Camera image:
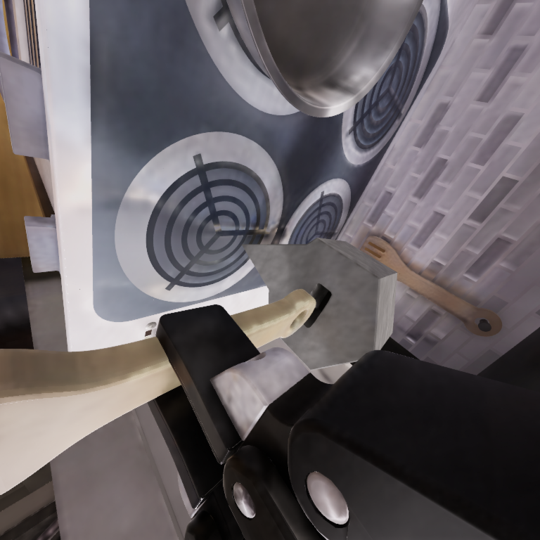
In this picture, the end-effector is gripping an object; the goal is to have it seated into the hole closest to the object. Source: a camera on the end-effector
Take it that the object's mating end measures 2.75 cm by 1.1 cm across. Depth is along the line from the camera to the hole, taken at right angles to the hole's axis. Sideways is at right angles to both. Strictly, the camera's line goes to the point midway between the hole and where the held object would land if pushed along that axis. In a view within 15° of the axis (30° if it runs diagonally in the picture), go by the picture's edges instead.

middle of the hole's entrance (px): (313, 306)
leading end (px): (305, 308)
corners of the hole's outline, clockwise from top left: (317, 281), (333, 293), (309, 329), (295, 316)
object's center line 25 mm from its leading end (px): (279, 317)
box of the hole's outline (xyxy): [295, 281, 333, 329]
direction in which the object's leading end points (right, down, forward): [0.65, -0.05, 0.76]
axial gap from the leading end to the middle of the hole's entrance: 5.3 mm
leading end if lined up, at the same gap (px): (309, 307)
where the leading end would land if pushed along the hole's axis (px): (310, 306)

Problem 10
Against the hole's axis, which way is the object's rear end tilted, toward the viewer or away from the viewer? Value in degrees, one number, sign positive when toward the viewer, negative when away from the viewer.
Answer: -1

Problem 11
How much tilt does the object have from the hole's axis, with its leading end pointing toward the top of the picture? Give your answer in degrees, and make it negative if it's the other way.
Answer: -1

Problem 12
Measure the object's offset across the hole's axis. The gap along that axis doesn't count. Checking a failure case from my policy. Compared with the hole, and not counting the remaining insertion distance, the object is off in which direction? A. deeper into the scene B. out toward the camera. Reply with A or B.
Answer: A

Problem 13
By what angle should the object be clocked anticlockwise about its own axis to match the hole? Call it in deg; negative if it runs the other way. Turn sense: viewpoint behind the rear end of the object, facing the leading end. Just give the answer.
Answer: 1

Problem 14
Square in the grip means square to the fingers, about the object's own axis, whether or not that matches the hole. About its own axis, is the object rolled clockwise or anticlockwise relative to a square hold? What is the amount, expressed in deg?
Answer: clockwise, 1 degree
